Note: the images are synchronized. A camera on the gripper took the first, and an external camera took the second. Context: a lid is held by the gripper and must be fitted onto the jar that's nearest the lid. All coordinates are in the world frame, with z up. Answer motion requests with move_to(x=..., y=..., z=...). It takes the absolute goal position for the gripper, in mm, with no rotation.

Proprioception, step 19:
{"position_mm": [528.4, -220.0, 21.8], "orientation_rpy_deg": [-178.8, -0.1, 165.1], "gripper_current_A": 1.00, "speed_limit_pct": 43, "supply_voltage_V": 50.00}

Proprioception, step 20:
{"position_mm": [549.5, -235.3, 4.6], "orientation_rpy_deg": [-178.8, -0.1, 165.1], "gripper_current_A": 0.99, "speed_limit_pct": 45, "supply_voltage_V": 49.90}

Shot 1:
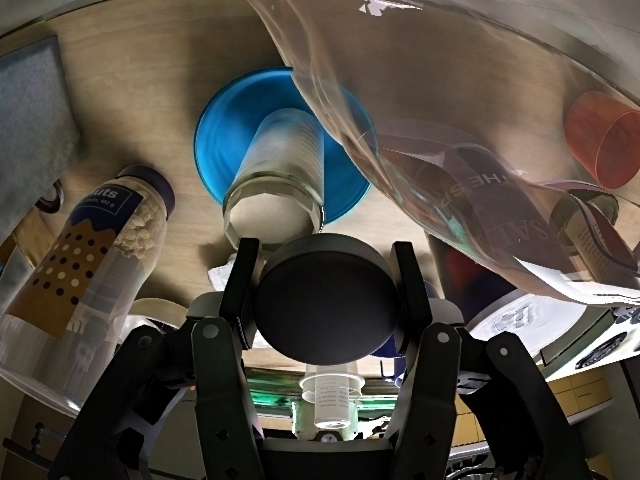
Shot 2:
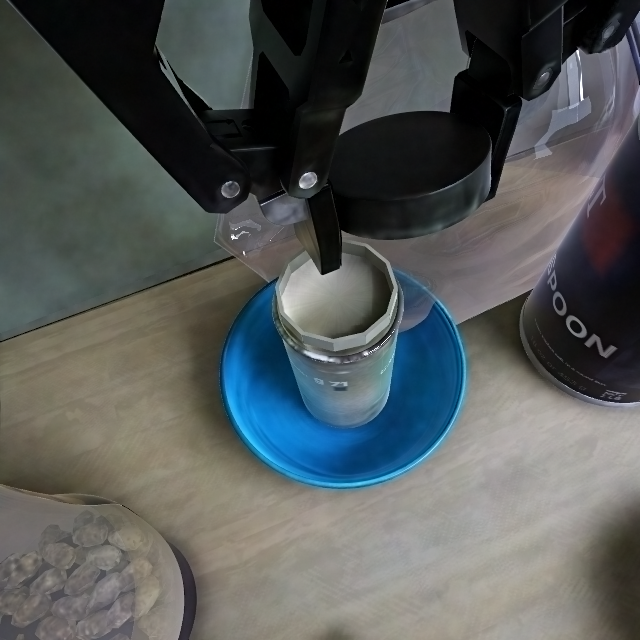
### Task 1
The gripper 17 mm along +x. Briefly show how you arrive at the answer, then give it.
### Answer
Now at [549.5, -235.3, 4.6]
Move by [17.0, 0.0, 0.0]
x: 549.5 + 17.0 = 566.5
y: -235.3 + 0.0 = -235.3
z: 4.6 + 0.0 = 4.6
=> move_to(x=566.5, y=-235.3, z=4.6)
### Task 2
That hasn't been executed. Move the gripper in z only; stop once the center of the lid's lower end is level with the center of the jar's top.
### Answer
move_to(x=549.5, y=-235.3, z=-30.9)
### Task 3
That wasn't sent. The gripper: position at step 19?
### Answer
[528.4, -220.0, 21.8]
